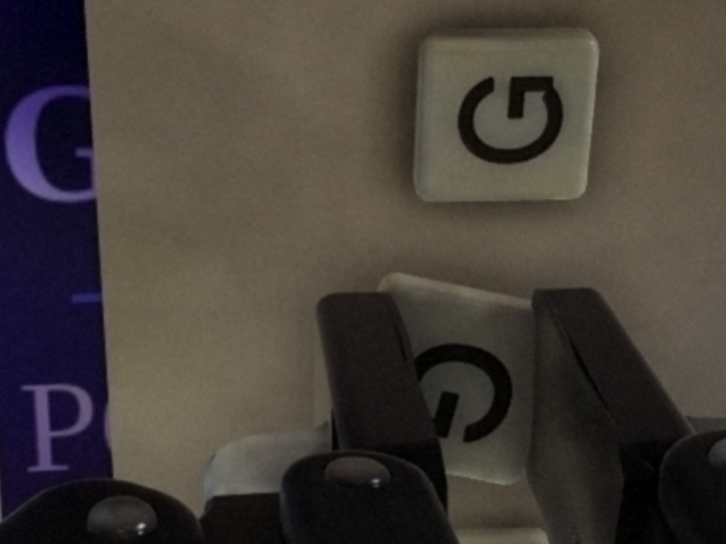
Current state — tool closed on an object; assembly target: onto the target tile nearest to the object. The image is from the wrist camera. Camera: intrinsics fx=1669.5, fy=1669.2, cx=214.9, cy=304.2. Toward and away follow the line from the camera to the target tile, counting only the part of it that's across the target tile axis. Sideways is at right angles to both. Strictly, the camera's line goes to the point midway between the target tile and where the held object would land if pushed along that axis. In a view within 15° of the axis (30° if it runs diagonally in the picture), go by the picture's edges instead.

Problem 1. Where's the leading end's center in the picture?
[447, 372]
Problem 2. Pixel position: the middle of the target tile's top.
[507, 123]
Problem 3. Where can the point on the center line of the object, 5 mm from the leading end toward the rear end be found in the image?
[455, 388]
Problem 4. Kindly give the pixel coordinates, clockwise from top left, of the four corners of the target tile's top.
[423, 40], [603, 37], [587, 202], [415, 205]
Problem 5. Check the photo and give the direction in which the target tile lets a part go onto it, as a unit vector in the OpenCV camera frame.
[-0.01, -0.46, 0.89]
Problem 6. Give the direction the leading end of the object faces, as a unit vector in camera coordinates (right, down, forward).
[-0.03, -0.30, 0.95]
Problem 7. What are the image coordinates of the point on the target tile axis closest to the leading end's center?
[539, 191]
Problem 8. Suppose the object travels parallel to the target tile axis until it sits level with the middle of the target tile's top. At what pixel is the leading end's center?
[425, 291]
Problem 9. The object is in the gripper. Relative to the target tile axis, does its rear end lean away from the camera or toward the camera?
Toward
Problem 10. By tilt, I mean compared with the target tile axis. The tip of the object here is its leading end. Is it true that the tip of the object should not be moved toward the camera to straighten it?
No
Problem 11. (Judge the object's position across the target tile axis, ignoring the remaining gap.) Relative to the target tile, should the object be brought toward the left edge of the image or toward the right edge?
It should be brought toward the right edge.
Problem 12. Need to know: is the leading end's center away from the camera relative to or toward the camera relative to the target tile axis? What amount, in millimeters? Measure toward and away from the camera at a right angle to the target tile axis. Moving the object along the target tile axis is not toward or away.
16.4 mm away
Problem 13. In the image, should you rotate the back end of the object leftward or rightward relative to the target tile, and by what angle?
Leftward, 5°
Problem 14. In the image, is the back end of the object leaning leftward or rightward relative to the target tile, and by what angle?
Rightward, 5°
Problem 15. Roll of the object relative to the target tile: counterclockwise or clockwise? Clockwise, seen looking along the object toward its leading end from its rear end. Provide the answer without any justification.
Clockwise
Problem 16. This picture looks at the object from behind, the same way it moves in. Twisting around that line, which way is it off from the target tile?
Clockwise.
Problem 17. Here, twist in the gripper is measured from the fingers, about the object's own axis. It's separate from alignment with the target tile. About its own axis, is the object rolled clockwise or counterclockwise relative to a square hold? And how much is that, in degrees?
14° clockwise
